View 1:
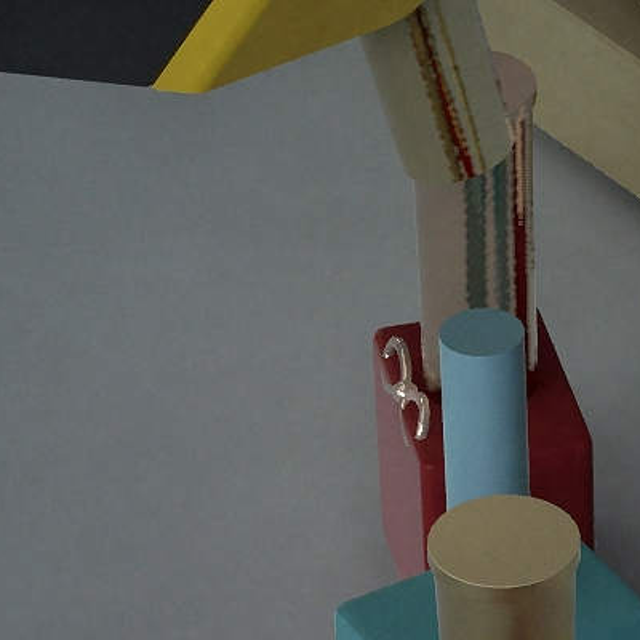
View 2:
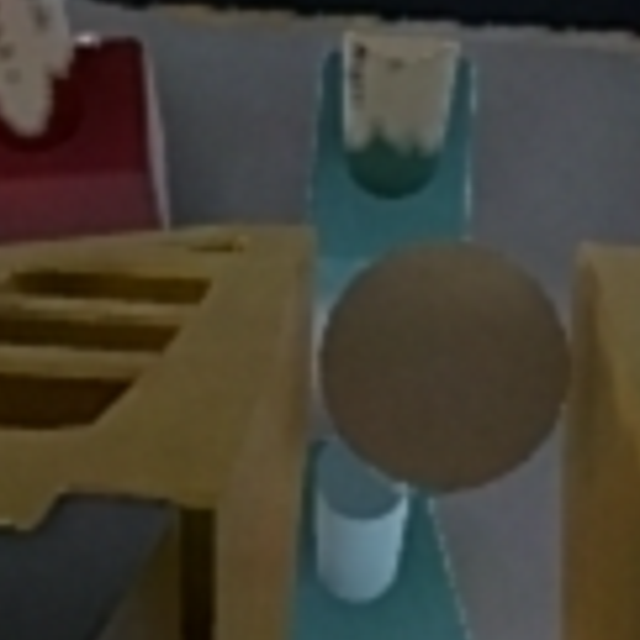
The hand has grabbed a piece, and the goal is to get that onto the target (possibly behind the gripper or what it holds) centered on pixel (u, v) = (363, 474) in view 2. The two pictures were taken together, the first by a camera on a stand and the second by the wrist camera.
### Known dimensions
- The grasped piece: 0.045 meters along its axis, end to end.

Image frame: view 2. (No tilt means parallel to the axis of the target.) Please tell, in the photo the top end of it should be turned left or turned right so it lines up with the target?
right
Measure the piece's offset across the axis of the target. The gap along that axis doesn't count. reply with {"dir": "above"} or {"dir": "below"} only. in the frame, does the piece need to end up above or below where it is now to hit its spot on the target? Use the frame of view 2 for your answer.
{"dir": "above"}
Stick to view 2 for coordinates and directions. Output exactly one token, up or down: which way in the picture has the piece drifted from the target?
down
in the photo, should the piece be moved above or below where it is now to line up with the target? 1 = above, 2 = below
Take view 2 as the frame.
1
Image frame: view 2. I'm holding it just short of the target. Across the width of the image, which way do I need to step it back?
To the left.
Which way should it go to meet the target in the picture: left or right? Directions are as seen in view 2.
Left
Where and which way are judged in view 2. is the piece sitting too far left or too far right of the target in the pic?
too far right
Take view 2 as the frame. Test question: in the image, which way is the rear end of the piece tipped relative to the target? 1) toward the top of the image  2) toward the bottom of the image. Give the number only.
2
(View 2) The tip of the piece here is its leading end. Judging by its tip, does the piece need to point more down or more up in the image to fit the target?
down
